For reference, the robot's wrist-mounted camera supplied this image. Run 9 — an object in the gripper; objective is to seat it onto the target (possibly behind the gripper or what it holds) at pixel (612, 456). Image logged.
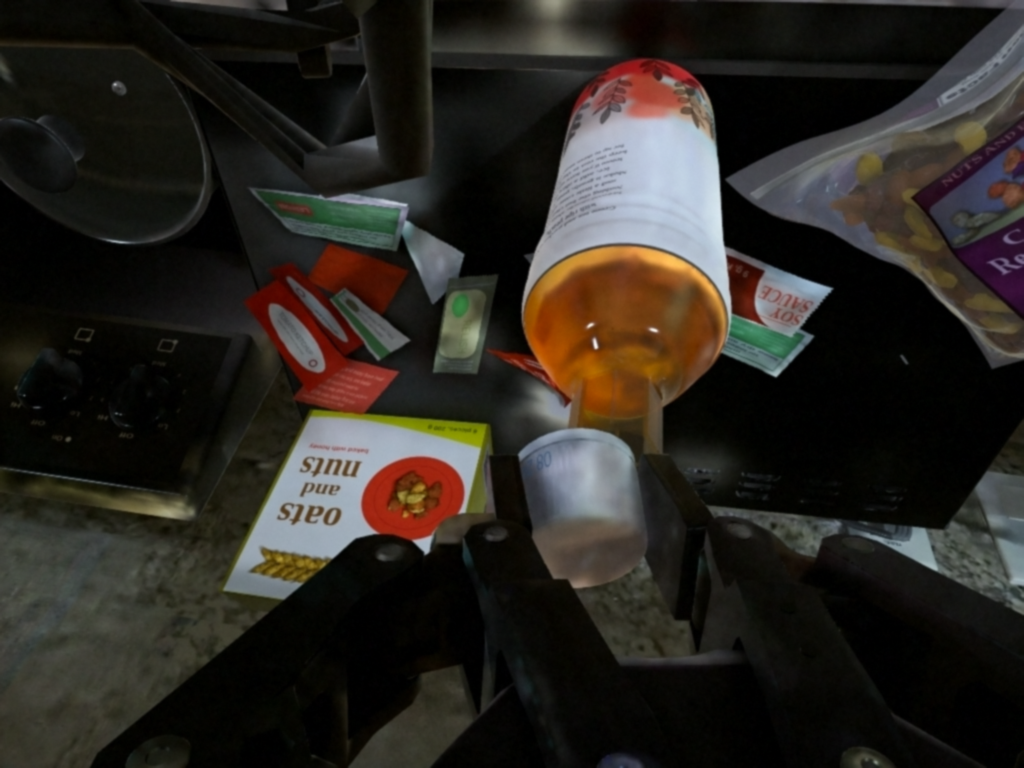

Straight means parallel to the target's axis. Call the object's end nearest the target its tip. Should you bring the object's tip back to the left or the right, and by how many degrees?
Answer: The right, 9.5°

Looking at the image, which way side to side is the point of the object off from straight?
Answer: Left

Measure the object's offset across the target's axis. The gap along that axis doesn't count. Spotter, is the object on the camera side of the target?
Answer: Yes

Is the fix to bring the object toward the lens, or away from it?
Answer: Away from the lens, 7.5 mm.

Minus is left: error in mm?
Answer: -9.8 mm

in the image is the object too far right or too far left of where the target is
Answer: too far left

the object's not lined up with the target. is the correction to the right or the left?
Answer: to the right
